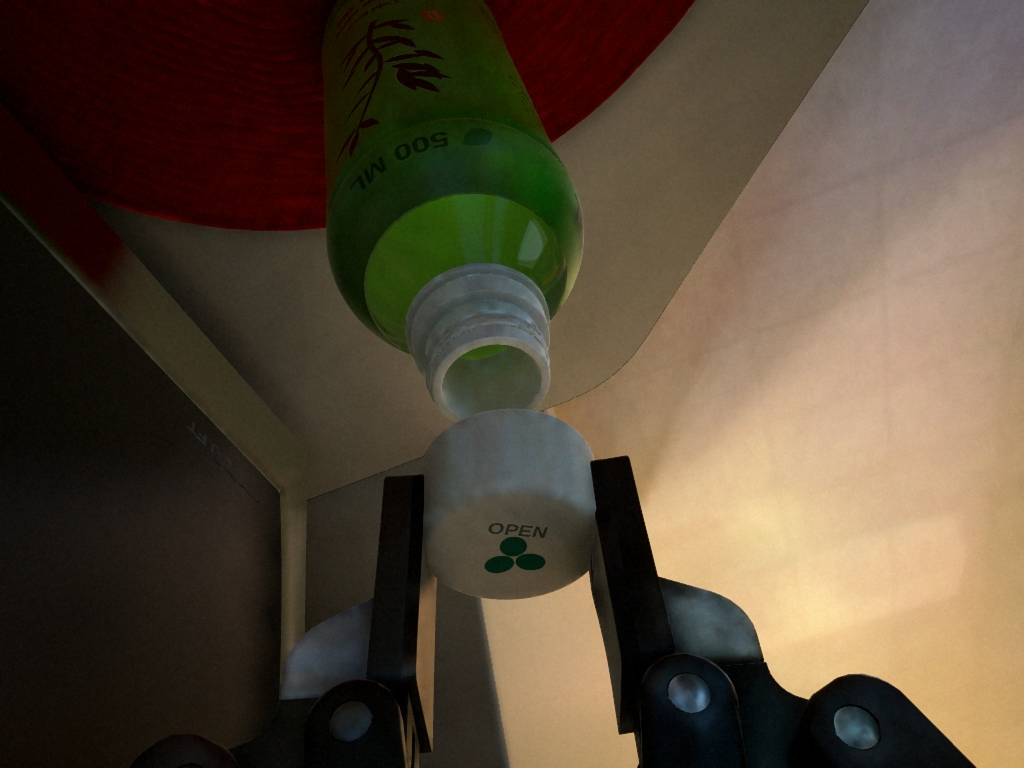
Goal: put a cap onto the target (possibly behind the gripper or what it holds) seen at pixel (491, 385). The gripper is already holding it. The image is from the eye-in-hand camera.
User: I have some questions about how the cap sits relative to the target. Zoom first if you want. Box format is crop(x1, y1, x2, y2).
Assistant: crop(160, 180, 640, 660)
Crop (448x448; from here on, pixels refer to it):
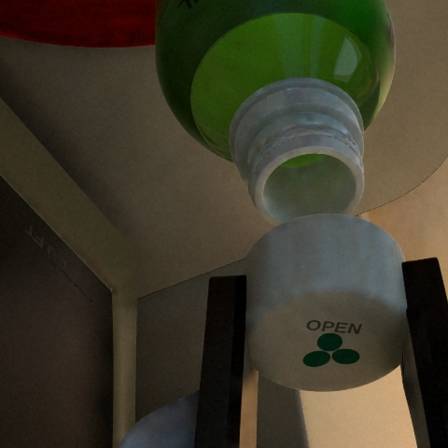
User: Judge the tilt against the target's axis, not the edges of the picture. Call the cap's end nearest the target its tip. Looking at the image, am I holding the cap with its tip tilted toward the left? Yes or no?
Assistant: No
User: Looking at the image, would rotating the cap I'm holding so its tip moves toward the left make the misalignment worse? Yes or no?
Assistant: No
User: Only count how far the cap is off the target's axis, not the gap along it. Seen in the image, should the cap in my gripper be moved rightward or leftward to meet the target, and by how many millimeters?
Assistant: Rightward, 0.7 mm
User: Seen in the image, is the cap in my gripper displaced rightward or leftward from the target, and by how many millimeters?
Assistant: Leftward, 0.7 mm
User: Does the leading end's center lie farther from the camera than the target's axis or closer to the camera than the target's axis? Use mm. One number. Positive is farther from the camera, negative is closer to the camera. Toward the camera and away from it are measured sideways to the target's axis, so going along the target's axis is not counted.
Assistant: -7.8
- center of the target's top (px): (309, 191)
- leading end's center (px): (324, 268)
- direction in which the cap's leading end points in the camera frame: [-0.06, -0.67, 0.74]
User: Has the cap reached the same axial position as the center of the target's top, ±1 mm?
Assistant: no
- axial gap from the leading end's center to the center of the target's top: 31.2 mm
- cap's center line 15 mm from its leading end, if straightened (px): (338, 331)
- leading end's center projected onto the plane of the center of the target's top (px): (300, 165)
